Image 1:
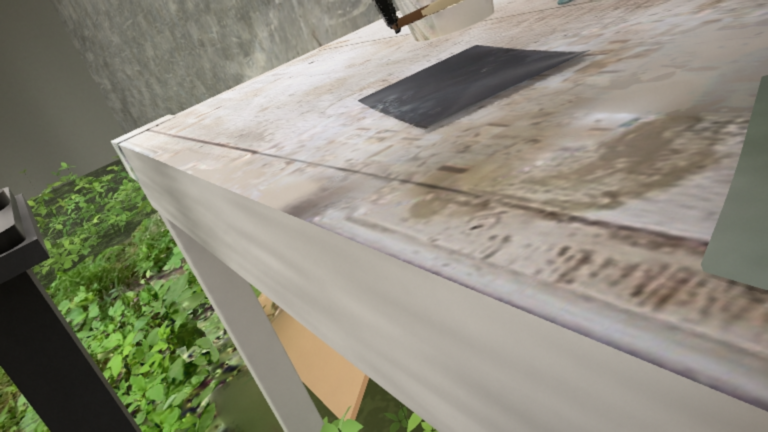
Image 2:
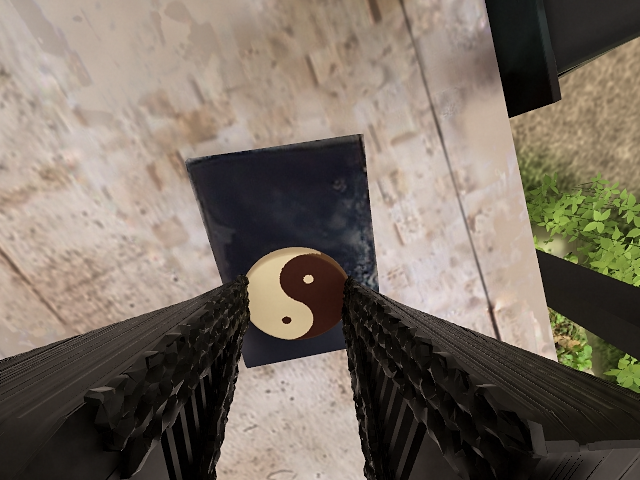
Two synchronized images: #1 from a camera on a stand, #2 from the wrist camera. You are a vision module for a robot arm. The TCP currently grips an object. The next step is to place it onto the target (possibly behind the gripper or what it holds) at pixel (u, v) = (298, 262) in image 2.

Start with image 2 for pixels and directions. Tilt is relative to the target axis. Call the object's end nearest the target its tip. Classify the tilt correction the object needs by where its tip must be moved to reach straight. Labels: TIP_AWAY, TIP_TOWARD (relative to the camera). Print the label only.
TIP_AWAY

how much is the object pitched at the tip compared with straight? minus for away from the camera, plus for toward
+7°
